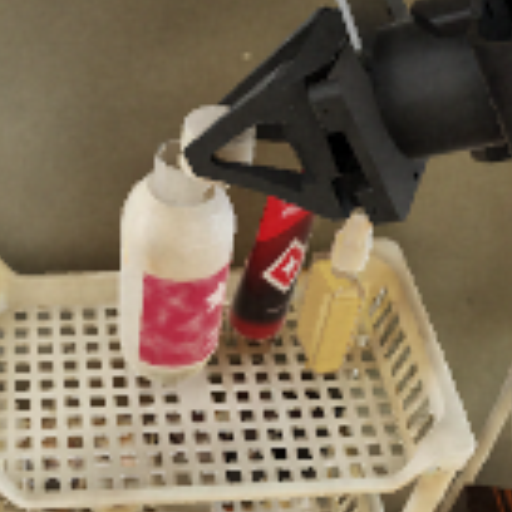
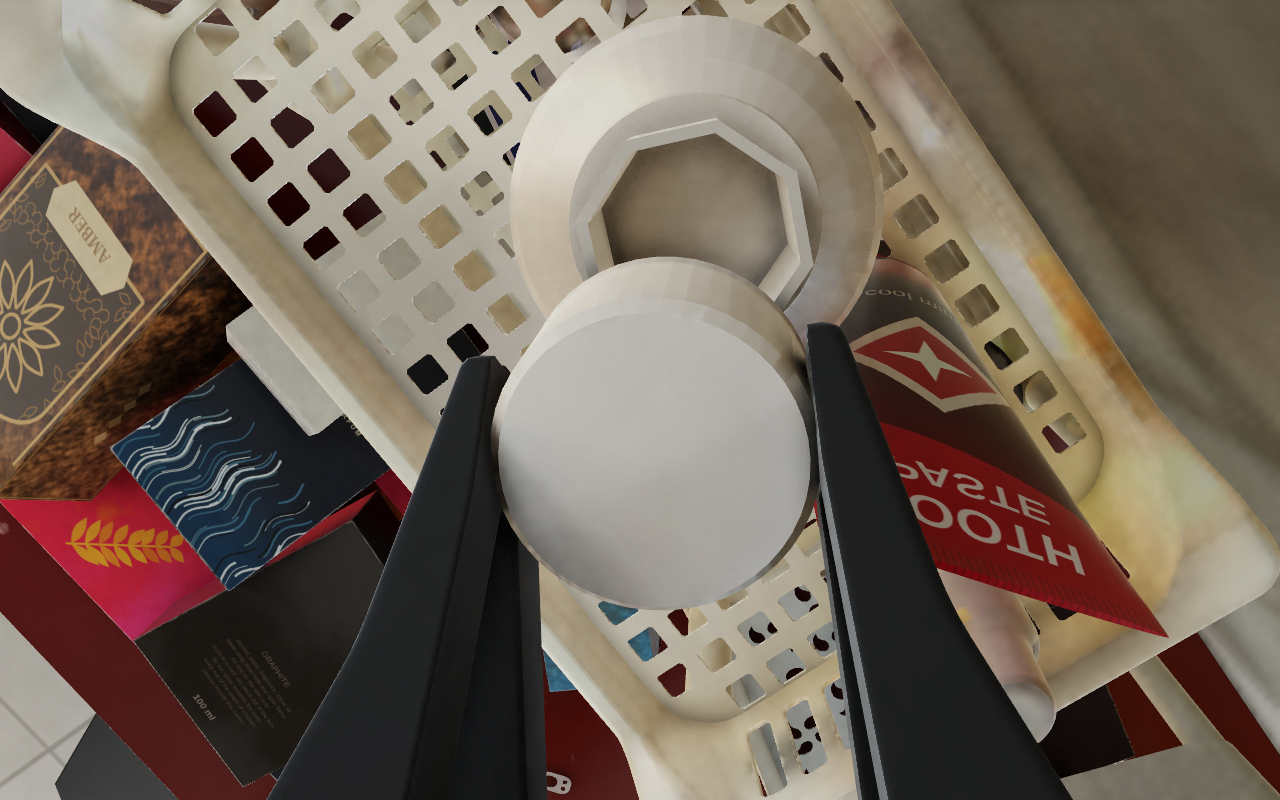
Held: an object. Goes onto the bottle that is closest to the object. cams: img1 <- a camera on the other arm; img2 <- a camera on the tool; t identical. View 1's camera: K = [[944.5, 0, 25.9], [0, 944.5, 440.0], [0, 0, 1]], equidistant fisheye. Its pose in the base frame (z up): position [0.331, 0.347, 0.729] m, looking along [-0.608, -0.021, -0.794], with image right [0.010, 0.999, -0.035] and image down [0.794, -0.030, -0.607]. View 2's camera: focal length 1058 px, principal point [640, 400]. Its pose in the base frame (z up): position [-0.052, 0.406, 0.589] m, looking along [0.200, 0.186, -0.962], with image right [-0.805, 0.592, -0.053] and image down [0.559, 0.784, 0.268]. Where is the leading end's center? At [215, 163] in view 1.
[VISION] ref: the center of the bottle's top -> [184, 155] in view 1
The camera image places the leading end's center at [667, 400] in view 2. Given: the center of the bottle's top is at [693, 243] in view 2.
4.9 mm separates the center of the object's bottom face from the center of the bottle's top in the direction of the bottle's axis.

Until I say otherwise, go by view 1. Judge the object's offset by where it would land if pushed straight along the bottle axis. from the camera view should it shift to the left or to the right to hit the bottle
to the left

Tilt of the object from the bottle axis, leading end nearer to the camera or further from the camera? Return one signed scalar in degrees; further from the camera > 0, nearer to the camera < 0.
3

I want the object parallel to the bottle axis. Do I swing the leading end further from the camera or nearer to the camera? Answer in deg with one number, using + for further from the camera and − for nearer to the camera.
-3

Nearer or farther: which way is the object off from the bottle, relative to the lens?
Nearer

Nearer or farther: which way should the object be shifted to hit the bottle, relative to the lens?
Farther
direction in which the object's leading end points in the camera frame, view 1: [0.04, 0.57, 0.82]
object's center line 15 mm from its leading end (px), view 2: [658, 442]
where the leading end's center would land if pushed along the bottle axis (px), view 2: [668, 389]
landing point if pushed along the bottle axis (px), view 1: [214, 171]
